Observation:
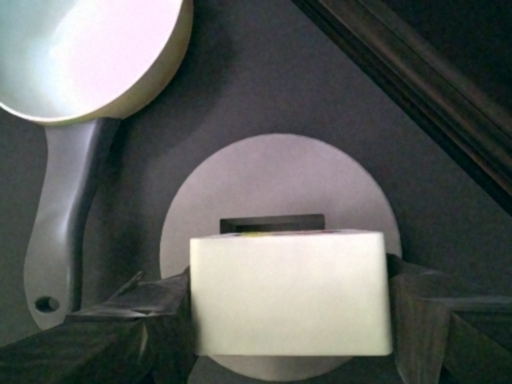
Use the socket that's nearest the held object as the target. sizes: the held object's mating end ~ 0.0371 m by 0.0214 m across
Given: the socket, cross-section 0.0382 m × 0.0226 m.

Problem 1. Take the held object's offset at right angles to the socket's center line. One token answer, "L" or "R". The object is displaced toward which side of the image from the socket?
R
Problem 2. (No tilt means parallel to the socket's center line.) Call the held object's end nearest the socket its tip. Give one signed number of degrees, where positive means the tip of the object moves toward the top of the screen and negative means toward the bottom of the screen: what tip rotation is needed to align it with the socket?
-7
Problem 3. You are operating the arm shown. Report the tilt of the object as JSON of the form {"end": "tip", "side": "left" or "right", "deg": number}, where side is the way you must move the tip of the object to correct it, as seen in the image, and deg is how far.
{"end": "tip", "side": "right", "deg": 5}
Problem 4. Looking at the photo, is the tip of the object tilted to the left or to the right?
To the left.
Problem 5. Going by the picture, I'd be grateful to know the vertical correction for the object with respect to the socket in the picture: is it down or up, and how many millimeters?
Up, 6 mm
